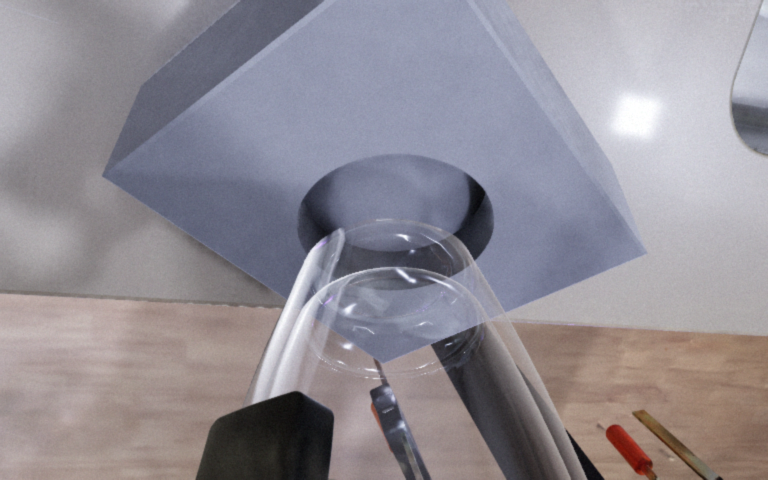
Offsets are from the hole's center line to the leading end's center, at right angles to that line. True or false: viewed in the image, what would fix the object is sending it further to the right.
True
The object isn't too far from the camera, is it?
Yes, it is.
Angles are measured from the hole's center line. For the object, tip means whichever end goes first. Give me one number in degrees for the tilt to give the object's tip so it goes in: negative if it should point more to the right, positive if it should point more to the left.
-2°
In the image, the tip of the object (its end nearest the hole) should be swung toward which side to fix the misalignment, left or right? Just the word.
right
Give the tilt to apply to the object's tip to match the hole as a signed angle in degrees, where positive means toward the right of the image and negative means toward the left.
+2°
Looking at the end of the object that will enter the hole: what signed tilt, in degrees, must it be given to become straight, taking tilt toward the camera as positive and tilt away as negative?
3°
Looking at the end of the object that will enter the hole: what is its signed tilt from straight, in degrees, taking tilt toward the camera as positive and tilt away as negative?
-3°
